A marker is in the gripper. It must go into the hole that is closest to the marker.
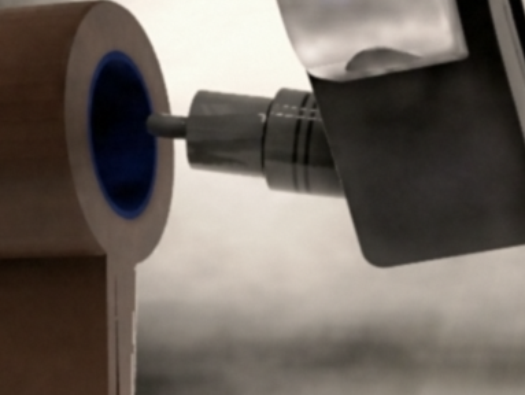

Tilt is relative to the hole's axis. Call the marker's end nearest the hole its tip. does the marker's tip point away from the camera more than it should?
no

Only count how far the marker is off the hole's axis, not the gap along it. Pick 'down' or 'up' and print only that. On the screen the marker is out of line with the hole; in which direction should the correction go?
down

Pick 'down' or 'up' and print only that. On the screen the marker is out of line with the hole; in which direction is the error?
up

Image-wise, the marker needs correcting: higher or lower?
Lower

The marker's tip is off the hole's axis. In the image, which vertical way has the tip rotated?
Up

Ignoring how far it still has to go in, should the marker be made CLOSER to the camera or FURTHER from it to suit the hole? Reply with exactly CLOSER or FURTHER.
CLOSER

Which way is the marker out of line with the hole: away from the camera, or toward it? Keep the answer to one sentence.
It is out of line away from the camera.
